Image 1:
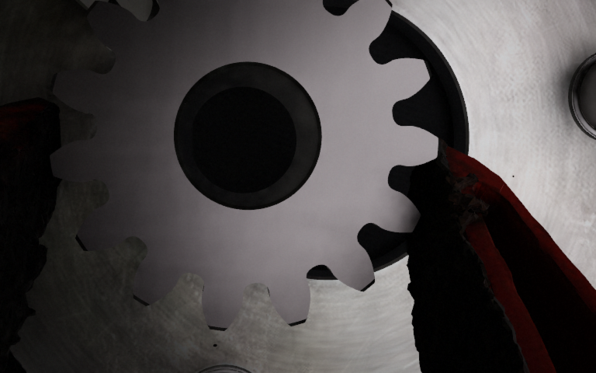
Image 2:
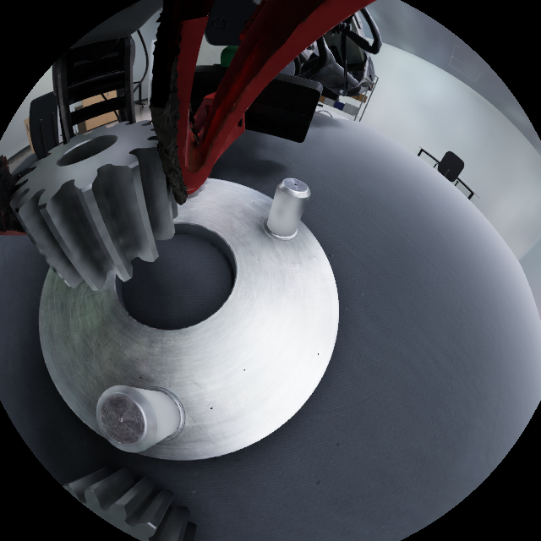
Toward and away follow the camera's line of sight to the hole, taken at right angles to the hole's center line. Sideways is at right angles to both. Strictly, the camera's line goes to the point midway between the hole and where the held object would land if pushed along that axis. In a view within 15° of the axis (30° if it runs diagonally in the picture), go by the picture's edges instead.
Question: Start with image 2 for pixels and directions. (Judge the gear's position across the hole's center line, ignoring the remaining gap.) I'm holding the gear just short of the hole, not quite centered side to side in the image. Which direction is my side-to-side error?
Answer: Leftward.
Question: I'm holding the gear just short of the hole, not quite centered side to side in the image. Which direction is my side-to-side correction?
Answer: Rightward.
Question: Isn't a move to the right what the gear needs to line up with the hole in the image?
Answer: Yes
